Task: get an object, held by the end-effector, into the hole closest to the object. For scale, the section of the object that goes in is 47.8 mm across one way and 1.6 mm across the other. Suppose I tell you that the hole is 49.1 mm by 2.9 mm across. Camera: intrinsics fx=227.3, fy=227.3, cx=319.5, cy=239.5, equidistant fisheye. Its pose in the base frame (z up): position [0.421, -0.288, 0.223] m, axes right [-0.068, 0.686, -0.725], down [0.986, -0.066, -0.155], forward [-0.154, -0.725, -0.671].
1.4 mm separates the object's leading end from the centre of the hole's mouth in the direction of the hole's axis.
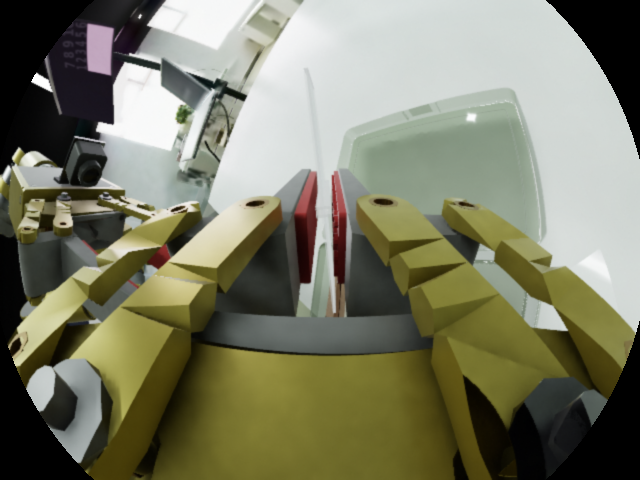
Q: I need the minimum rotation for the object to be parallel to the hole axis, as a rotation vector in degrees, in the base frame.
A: [0, -1, 0]
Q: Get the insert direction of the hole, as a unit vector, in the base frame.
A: [0.80, -0.31, -0.51]
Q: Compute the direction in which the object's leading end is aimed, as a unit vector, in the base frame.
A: [0.79, -0.31, -0.52]
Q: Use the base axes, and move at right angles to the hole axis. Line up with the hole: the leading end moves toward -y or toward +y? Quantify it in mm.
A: 3.1 mm +y
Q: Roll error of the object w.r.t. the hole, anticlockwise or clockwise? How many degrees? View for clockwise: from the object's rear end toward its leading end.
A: 5° anticlockwise
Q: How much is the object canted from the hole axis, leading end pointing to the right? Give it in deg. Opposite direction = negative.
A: 1
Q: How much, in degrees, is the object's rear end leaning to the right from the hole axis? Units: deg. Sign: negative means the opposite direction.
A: -1
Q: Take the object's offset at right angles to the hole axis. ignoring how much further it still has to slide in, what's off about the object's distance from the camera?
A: it's too far
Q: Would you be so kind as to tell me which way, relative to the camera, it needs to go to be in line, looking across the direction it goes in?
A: Toward the camera
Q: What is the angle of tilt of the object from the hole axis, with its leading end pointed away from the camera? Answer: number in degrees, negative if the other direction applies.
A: 1
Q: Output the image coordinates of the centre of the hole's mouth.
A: (338, 288)
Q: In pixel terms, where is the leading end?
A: (333, 285)
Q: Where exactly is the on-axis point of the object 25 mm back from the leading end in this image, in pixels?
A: (329, 249)
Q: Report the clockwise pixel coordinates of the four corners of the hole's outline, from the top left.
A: (338, 266), (342, 266), (338, 318), (333, 318)
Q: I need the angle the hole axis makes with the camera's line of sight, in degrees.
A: 51
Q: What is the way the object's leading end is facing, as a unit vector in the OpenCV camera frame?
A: [0.11, 0.88, 0.46]
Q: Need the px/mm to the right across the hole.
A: 1.7
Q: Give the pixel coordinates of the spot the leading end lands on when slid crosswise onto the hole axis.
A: (338, 287)
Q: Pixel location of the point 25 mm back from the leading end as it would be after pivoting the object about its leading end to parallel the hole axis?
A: (330, 249)
